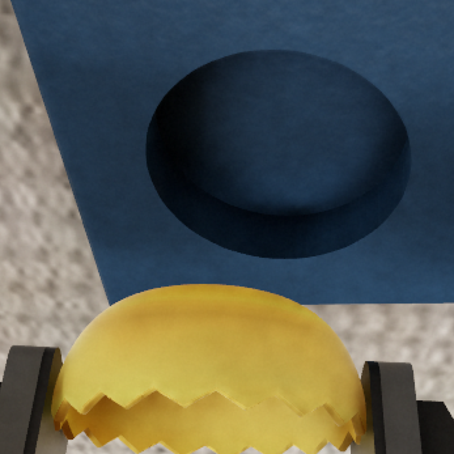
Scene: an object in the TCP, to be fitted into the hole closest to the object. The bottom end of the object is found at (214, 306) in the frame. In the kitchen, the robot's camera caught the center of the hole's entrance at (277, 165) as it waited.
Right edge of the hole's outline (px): (408, 181)
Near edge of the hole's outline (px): (293, 50)
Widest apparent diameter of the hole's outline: 266 px
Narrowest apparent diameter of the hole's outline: 207 px
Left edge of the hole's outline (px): (145, 148)
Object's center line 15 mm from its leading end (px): (210, 399)
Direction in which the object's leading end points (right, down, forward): [0.03, -0.97, 0.24]

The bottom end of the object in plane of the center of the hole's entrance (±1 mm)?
No
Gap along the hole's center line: 35 mm
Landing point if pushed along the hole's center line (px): (235, 162)
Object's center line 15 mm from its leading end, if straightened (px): (204, 381)

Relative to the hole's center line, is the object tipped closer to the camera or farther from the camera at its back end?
Farther

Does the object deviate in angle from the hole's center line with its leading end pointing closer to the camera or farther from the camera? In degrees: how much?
24 degrees closer
